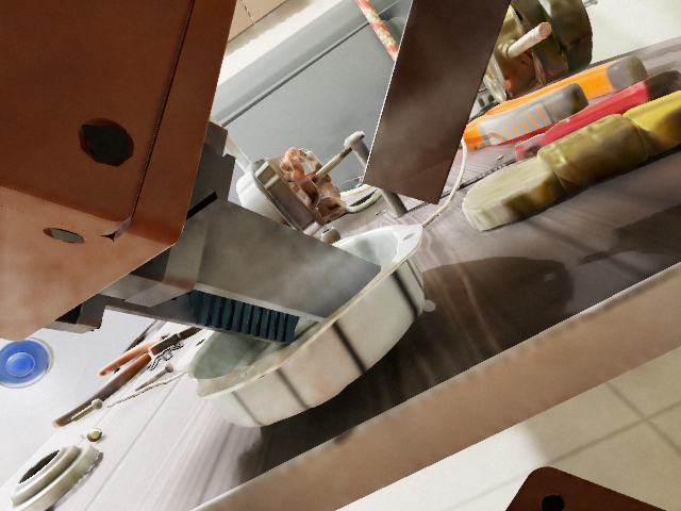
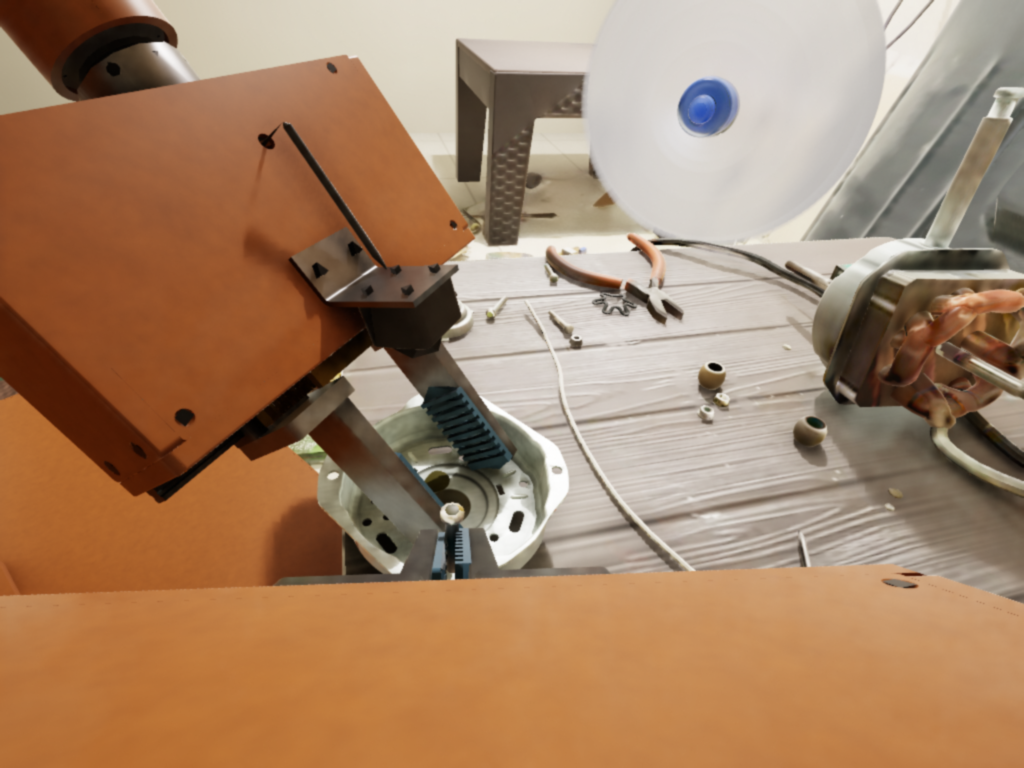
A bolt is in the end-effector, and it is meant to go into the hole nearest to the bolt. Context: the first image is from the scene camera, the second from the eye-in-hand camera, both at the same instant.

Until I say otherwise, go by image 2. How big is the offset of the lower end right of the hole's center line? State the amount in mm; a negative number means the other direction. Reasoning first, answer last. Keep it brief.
Lower end at (452, 568), hole at (445, 576)
Gap along the axis ≈ 6.8 mm
Pushed straight in, it lands at (452, 579)
Its miss has a component of 7.6 px right
Scale that way ≈ 2.93 px/mm
Offset = 7.6 / 2.93 = 2.6 mm
=> 2.6
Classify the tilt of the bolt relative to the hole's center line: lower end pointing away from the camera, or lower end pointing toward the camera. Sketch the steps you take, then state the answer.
If it were straight, the bolt would be seen about 31° from end-on
It's seen about 34° from end-on
Its back end leans 34 - 31 = 3° away from the camera, so its lower end points toward the camera
=> toward
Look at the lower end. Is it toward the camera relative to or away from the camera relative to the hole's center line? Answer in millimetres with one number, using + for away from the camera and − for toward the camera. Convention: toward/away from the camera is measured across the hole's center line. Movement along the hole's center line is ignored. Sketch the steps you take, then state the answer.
Image 2: lower end at (452, 568), hole at (445, 576)
Image 1: lower end at (403, 214), hole at (409, 236)
Let g be the gap along the axis, d the offset away from image 2's camera, and s the offset to the right in image 2
s ≈ 2.6 mm
In image 2 it looks 2.0 mm out along the axis: 0.5 g + 0.87 d - 0.01 s = 2.0
In image 1 it looks 7.2 mm out along the axis: 0.97 g + 0.03 d + 0.25 s = 7.2
Solving: g = 6.8 mm, d = -1.6 mm
=> -1.6
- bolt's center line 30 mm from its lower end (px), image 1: (351, 135)
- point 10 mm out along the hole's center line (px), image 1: (393, 210)
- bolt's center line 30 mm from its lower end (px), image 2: (452, 510)
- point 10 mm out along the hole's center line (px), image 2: (444, 560)
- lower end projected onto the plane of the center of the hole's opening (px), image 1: (413, 232)
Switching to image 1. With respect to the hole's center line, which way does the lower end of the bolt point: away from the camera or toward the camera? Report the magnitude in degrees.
toward, 1°
